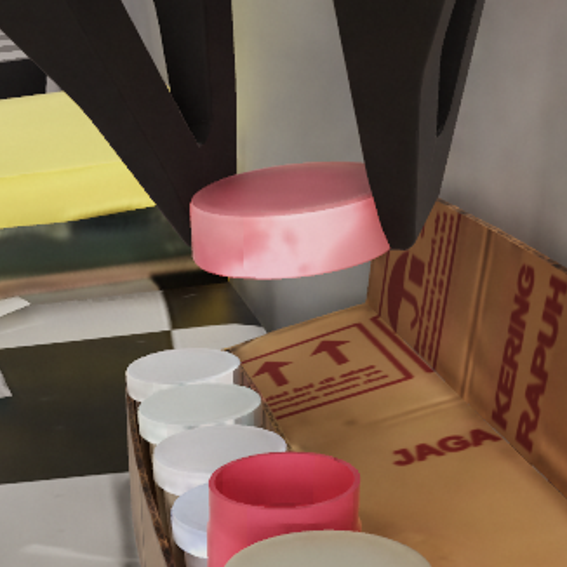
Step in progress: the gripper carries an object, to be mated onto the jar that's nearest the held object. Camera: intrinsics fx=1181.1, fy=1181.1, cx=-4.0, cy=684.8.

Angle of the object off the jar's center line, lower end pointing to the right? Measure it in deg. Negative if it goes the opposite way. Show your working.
Lower end at [293, 247]
10 mm back along its center line: [292, 178]
If it were straight, that would be at [294, 177]
The difference has a component of 2.0 px to the left
At about 6.94 px/mm, that's 2.0 / 6.94 = 0.3 mm
Its upper end leans asin(0.3 / 10) = 2° that way, so its lower end points to the right
So: +2
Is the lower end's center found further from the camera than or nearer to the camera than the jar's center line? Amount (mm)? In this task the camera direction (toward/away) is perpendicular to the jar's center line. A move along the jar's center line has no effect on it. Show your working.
Lower end at [293, 247], jar at [283, 479]
Gap along the axis ≈ 37.2 mm
Pushed straight on, it lands at [289, 474]
Its miss has a component of 4.9 px further from the camera
Scale that way ≈ 2.32 px/mm
Offset = 4.9 / 2.32 = 2.1 mm
So: Further, 2.1 mm
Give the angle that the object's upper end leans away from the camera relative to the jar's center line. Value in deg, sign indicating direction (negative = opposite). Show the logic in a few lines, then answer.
If it were straight, the object would be seen about 77° from end-on
It's seen about 74° from end-on
Its upper end leans 77 - 74 = 3° nearer to the camera, so its lower end points further from the camera
So: -3
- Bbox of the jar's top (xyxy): [208, 451, 360, 510]
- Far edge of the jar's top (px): [284, 451]
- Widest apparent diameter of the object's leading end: 205 px
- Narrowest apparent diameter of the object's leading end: 57 px
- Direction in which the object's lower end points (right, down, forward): [0.15, 0.81, 0.56]
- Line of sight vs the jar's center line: 67°
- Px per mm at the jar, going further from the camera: 2.3
